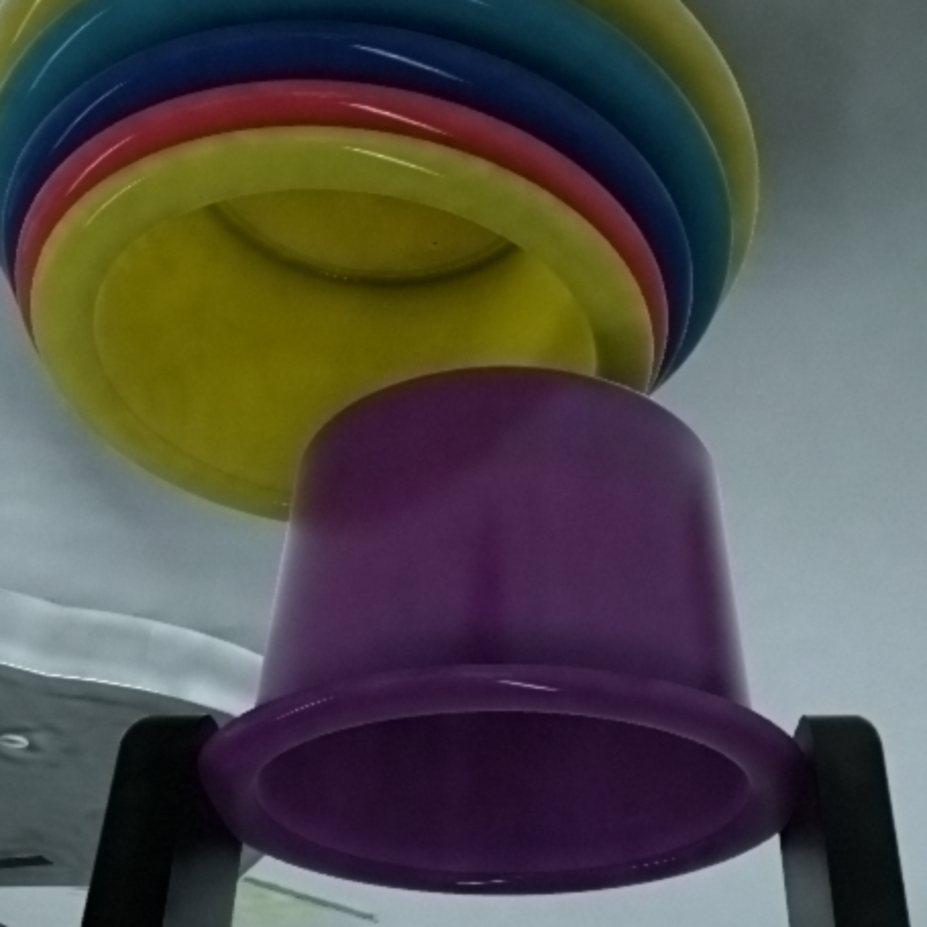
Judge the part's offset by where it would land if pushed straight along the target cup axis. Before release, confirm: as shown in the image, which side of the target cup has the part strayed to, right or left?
Right
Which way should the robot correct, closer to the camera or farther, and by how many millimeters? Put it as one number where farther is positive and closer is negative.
-13 mm
